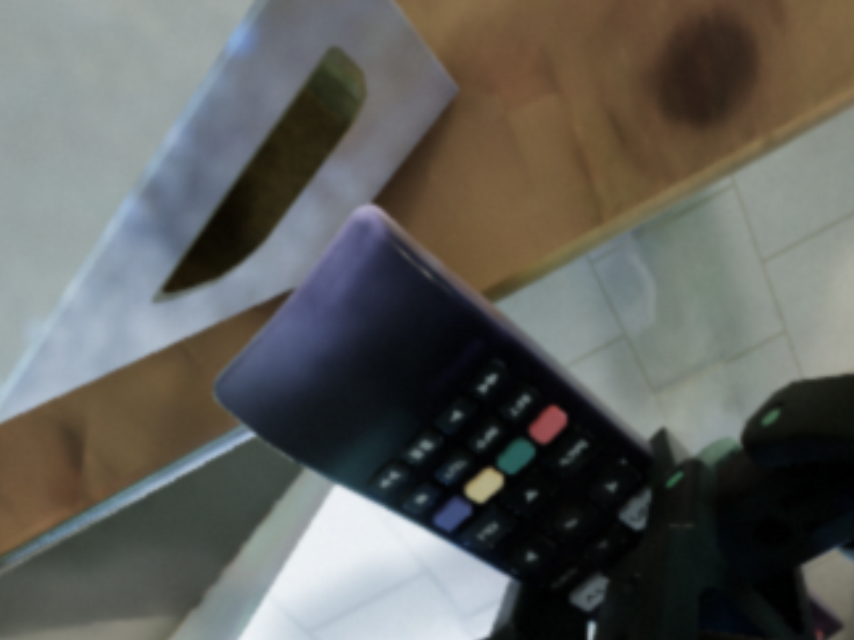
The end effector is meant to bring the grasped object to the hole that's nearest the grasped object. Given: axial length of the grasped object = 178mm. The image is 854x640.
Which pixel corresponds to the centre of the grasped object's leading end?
(286, 289)

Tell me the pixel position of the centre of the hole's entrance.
(275, 185)

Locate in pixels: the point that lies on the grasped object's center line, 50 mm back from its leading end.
(502, 444)

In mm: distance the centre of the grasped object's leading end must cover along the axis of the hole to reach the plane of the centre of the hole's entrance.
11.4 mm

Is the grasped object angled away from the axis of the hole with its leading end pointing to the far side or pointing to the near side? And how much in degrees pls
near side, 10°

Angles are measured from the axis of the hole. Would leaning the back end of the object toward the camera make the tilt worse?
No

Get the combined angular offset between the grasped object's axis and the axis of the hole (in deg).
10°
